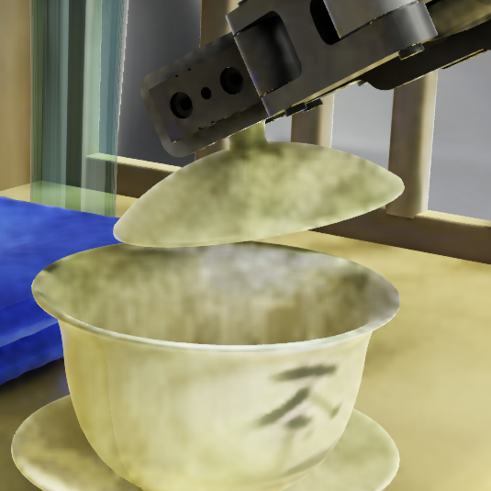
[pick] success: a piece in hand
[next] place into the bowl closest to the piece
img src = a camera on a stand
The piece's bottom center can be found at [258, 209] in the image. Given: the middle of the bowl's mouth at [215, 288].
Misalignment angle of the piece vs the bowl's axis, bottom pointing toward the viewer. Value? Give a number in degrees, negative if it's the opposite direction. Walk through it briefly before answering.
If it were straight, the piece would be seen about 76° from end-on
It's seen about 79° from end-on
Its top leans 79 - 76 = 3° away from the viewer, so its bottom points toward the viewer
Answer: 3

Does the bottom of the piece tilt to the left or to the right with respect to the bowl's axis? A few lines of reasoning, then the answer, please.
Bottom at [258, 209]
20 mm back along its center line: [246, 132]
If it were straight, that would be at [262, 131]
The difference has a component of 16.4 px to the left
At about 3.98 px/mm, that's 16.4 / 3.98 = 4.1 mm
Its top leans asin(4.1 / 20) = 12° that way, so its bottom points to the right
Answer: right

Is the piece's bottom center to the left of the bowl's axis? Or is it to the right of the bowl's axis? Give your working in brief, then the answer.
Bottom at [258, 209], bowl at [215, 288]
Gap along the axis ≈ 15.9 mm
Pushed straight in, it lands at [255, 269]
Its miss has a component of 39.1 px to the right
Scale that way ≈ 3.99 px/mm
Offset = 39.1 / 3.99 = 9.8 mm
Answer: right

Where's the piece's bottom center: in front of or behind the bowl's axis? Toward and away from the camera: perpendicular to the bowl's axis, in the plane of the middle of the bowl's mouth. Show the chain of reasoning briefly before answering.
Bottom at [258, 209], bowl at [215, 288]
Gap along the axis ≈ 15.9 mm
Pushed straight in, it lands at [255, 269]
Its miss has a component of 21.4 px away from the viewer
Scale that way ≈ 1.11 px/mm
Offset = 21.4 / 1.11 = 19.3 mm
Answer: behind

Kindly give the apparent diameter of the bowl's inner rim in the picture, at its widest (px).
341 px

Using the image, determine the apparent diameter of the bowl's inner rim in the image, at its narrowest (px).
98 px

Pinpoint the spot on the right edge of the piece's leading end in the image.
[404, 186]

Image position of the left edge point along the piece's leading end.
[114, 232]

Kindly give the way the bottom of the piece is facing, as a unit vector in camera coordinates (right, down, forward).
[0.16, 0.97, 0.20]
